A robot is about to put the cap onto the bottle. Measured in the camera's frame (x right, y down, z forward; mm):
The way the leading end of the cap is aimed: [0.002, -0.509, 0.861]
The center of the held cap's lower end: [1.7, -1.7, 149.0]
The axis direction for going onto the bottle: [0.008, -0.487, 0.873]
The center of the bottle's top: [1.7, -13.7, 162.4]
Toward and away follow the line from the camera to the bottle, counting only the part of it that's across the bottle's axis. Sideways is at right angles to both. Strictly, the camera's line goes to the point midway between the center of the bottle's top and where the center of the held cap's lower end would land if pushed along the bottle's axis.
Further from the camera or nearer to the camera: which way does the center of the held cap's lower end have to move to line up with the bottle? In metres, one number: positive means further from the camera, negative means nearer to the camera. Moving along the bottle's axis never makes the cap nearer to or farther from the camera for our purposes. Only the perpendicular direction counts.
-0.004

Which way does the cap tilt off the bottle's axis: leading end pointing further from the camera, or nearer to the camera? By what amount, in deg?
Nearer, 1.4°

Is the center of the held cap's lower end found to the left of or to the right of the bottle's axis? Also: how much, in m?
0.000 m
